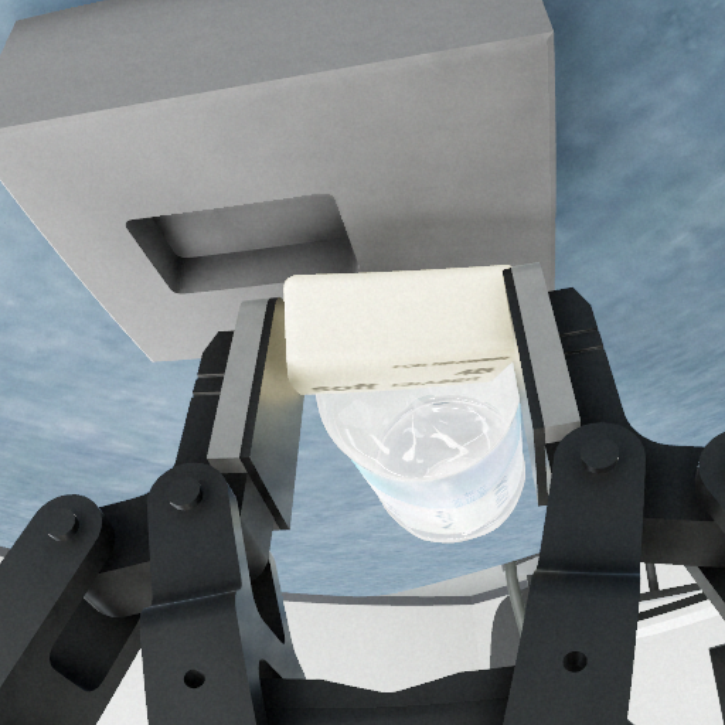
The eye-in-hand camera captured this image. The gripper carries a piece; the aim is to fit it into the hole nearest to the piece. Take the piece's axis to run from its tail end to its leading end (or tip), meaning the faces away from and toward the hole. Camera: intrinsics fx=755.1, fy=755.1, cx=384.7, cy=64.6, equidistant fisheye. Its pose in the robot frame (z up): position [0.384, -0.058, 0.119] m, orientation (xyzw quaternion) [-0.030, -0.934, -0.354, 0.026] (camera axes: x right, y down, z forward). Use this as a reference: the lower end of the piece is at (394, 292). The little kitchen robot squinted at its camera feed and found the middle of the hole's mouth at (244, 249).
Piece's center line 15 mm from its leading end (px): (402, 371)
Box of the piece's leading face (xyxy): [284, 260, 517, 317]
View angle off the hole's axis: 55°
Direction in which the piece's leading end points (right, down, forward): [-0.09, -0.81, 0.59]
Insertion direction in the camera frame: [-0.07, -0.66, 0.75]
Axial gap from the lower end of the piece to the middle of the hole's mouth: 13.7 mm
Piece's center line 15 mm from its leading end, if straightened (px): (401, 365)
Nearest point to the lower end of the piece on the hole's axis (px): (241, 308)
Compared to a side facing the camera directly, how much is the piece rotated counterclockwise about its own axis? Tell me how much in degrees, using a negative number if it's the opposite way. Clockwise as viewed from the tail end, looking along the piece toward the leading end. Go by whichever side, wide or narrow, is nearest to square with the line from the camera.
-9
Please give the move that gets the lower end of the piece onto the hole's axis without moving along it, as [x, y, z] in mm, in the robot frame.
[28.6, 2.5, 0.0]
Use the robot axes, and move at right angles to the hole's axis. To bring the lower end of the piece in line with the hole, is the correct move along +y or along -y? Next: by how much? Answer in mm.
+y, 2.5 mm
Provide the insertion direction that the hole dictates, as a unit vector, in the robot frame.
[0.00, 0.00, -1.00]
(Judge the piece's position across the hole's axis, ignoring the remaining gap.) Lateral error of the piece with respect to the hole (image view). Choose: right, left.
Right
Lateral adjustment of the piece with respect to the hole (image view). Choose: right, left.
Left
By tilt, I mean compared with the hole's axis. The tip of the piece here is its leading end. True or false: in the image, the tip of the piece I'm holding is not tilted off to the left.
False
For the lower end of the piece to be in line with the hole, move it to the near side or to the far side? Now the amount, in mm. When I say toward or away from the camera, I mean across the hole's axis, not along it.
Far side, 5.3 mm
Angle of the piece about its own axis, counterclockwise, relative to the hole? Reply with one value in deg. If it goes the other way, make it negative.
-15
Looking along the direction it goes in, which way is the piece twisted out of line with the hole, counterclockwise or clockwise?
It's twisted 15° clockwise out of line.
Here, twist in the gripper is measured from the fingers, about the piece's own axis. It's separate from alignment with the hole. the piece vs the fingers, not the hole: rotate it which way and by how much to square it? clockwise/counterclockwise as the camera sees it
counterclockwise, 15°
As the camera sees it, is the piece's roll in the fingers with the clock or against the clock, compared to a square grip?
with the clock
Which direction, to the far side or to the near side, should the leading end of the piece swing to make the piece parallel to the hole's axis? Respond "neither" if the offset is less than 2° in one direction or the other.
Far side
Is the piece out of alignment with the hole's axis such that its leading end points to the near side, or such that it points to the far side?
Near side
